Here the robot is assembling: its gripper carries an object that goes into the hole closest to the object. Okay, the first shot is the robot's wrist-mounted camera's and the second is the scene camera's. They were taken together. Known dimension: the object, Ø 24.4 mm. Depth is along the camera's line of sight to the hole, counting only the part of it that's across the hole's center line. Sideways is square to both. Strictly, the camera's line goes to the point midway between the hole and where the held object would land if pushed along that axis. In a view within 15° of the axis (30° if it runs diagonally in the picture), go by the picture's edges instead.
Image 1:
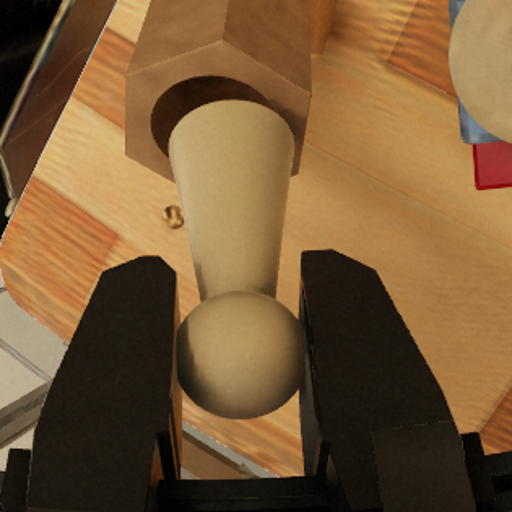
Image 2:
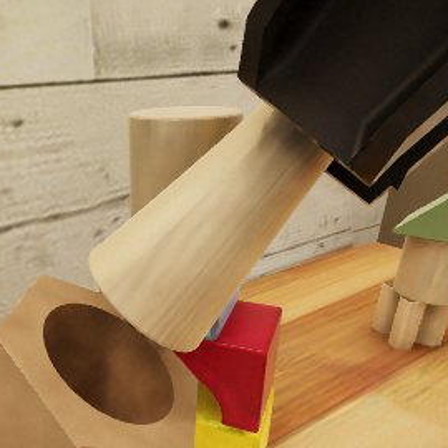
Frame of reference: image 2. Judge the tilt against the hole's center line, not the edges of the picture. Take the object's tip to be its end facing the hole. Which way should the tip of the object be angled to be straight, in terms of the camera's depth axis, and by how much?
Away from the camera, 5°
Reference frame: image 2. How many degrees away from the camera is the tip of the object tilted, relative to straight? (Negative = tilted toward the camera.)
-5°
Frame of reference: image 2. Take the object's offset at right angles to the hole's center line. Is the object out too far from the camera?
Yes
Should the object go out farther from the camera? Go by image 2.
No
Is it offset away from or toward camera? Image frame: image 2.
Away
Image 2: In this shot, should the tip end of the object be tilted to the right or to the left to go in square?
It should be tilted to the right.
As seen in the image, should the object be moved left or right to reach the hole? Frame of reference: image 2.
Right
